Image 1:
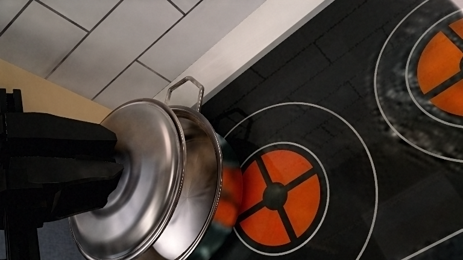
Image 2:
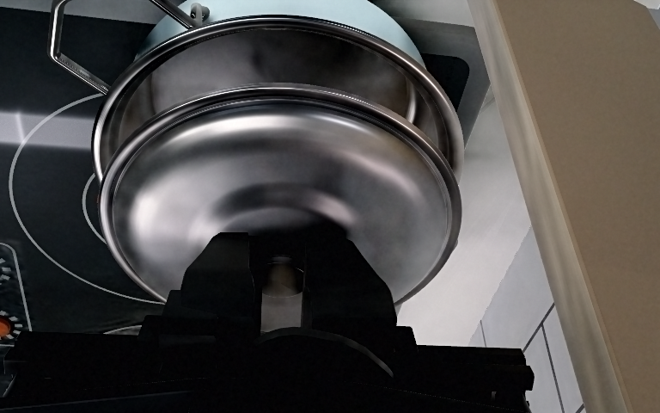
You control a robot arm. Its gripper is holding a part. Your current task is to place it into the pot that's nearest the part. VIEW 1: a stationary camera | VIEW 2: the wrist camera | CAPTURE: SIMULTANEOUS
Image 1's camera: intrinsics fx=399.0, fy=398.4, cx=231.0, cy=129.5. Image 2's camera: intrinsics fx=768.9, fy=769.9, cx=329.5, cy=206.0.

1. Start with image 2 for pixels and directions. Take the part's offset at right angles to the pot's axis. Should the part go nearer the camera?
No
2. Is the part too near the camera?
Yes
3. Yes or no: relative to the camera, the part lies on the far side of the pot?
No
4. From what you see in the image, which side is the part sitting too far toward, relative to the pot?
The right
